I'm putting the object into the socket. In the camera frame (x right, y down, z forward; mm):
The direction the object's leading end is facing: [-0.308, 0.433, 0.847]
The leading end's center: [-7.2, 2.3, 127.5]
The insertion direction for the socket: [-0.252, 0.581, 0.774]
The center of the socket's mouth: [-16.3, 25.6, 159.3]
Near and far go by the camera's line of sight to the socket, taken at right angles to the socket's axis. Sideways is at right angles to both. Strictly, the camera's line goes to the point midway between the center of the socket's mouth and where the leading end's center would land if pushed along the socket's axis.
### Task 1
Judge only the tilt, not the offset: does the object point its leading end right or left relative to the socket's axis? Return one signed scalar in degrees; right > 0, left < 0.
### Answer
-6

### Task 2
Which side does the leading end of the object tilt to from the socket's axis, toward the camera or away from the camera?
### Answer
Away

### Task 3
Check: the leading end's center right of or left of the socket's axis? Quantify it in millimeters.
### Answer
Left, 0.9 mm

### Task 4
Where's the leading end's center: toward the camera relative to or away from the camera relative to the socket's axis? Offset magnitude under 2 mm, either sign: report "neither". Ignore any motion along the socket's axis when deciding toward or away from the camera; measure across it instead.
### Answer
neither
